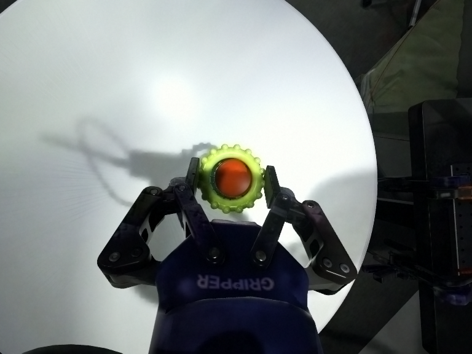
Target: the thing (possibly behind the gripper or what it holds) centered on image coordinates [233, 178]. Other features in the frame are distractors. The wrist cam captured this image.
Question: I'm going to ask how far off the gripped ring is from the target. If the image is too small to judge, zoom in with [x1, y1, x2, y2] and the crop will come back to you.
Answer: [180, 130, 300, 250]
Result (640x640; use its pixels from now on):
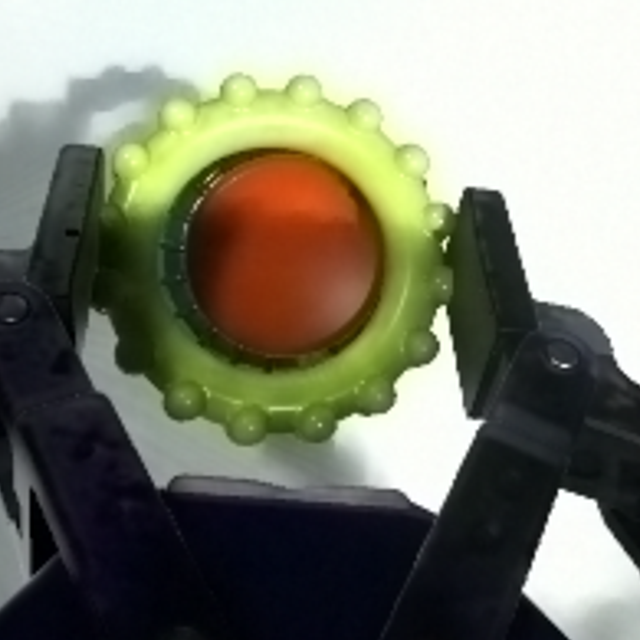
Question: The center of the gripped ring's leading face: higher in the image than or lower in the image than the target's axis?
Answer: Lower
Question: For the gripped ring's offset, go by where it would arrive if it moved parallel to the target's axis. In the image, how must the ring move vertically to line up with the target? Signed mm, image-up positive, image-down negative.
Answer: +2 mm
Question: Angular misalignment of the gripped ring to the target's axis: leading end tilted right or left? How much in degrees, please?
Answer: 7° left
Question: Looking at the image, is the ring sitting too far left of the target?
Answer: Yes
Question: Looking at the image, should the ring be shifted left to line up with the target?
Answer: No
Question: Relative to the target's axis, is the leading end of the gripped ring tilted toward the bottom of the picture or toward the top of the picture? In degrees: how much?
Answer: 8° down
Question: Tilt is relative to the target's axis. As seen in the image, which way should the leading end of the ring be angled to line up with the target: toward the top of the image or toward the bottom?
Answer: top
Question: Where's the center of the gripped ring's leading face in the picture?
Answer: (269, 264)
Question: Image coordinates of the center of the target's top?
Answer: (286, 255)
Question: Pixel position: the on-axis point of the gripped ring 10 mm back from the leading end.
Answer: (275, 256)
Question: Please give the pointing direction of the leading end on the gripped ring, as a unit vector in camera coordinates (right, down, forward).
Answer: [-0.13, 0.15, 0.98]
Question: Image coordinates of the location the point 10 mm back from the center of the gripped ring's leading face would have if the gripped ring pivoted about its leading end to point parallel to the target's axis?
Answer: (269, 265)
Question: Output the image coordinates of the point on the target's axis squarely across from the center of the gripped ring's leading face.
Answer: (286, 255)
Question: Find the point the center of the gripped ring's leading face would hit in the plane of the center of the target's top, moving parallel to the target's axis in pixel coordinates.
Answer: (270, 264)
